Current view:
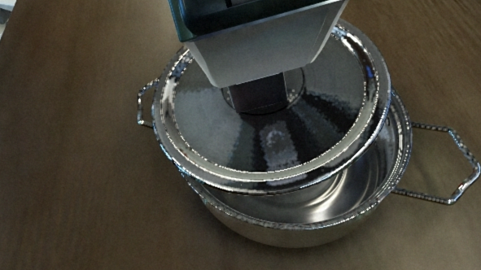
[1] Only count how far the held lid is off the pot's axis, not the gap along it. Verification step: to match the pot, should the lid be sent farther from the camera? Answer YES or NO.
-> NO

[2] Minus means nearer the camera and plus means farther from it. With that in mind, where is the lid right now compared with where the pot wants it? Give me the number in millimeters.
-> +6.3 mm

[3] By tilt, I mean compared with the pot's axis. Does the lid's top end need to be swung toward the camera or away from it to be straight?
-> The top end needs to be swung away from the camera.

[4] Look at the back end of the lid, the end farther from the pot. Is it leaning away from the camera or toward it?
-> Toward it

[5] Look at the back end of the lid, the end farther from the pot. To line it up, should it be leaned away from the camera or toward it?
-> Away

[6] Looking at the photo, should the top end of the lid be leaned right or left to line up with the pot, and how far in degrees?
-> Right, 8°

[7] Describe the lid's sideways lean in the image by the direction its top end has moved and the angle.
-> Left, 8°

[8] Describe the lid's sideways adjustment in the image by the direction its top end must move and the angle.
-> Right, 8°

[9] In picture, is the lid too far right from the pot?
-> No
